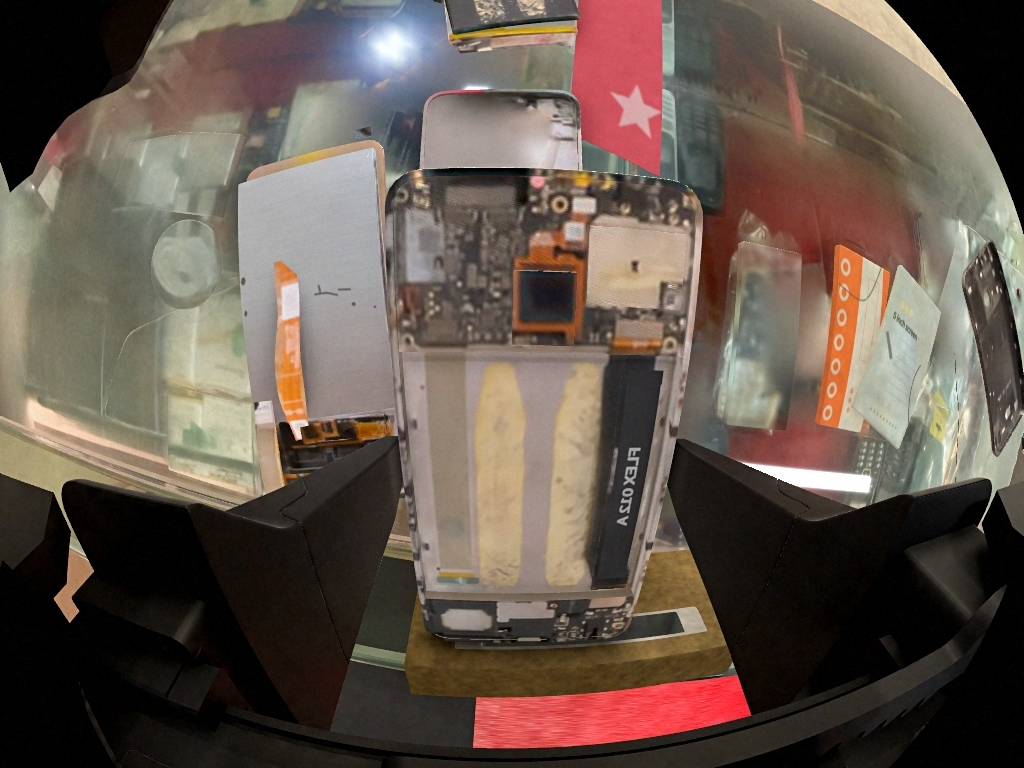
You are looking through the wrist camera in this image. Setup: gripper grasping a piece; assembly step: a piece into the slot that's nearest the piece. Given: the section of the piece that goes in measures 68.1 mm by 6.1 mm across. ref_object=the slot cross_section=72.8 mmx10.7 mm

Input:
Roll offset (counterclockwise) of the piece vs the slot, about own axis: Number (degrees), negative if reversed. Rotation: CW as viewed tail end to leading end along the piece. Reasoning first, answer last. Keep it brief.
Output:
Across its leading end, its midline runs from (437, 634) to (614, 632)
Matched to the slot, that would run from (437, 635) to (614, 631)
So it's rolled about 1° clockwise
Final answer: -1
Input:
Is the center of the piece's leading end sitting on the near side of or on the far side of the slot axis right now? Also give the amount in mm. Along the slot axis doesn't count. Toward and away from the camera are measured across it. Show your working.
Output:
Leading end at (526, 636), slot at (585, 631)
Gap along the axis ≈ 2.3 mm
Pushed straight in, it lands at (526, 640)
Its miss has a component of 15.2 px to the near side
Scale that way ≈ 2.17 px/mm
Offset = 15.2 / 2.17 = 7.0 mm
Final answer: near side, 7.0 mm
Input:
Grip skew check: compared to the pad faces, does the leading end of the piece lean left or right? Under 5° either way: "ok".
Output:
ok
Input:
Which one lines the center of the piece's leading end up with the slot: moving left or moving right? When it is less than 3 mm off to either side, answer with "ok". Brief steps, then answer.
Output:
Leading end at (526, 636), slot at (585, 631)
Gap along the axis ≈ 2.3 mm
Pushed straight in, it lands at (526, 640)
Its miss has a component of 57.0 px left
Scale that way ≈ 2.87 px/mm
Offset = 57.0 / 2.87 = 19.9 mm
Final answer: right
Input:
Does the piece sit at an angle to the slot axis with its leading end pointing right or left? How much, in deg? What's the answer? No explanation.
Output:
0°
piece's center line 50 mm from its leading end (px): (533, 526)
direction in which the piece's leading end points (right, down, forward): [-0.02, 0.94, 0.34]
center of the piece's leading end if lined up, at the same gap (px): (586, 627)
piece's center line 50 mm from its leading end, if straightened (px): (534, 525)
